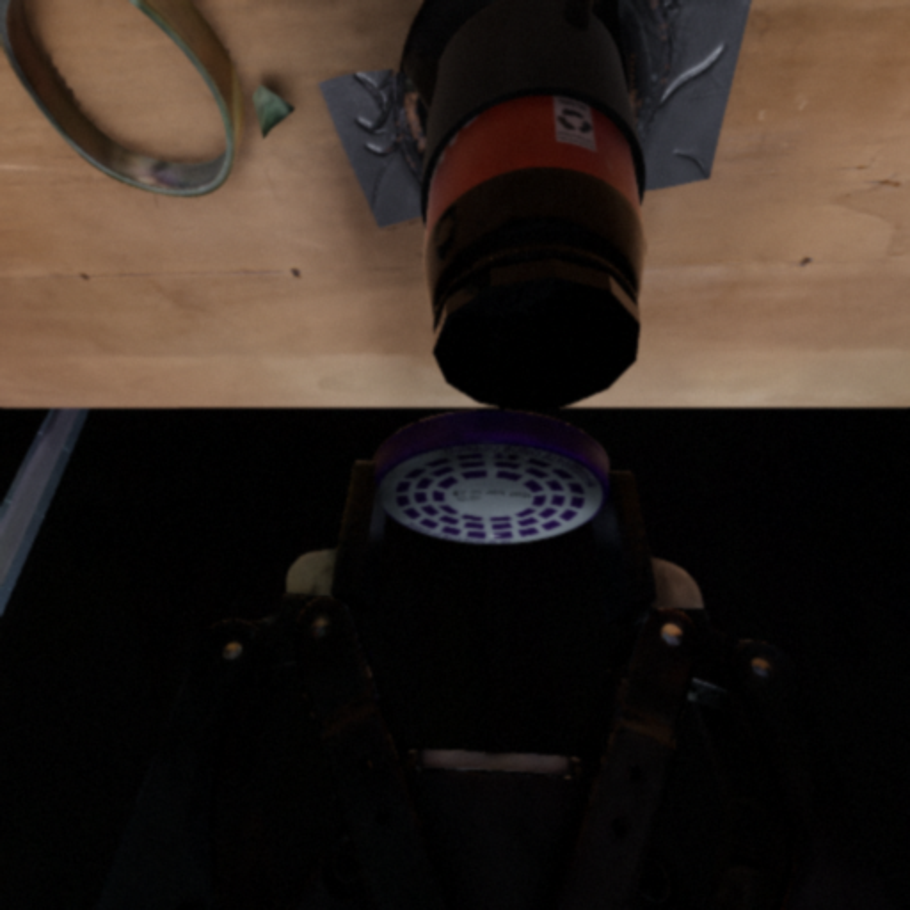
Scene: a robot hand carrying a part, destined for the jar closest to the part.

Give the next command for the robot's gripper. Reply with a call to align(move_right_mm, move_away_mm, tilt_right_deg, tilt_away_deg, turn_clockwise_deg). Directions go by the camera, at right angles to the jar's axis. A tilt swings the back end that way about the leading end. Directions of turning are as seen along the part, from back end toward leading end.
align(13.8, -11.8, -1, 3, 0)
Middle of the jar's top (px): (534, 356)
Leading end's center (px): (489, 476)
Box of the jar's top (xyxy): [432, 276, 639, 411]
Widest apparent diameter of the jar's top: 207 px
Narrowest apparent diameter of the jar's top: 131 px
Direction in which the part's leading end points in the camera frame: [0.04, -0.86, 0.51]
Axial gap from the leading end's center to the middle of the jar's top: 34 mm
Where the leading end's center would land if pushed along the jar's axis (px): (489, 381)
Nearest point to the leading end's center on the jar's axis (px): (538, 457)
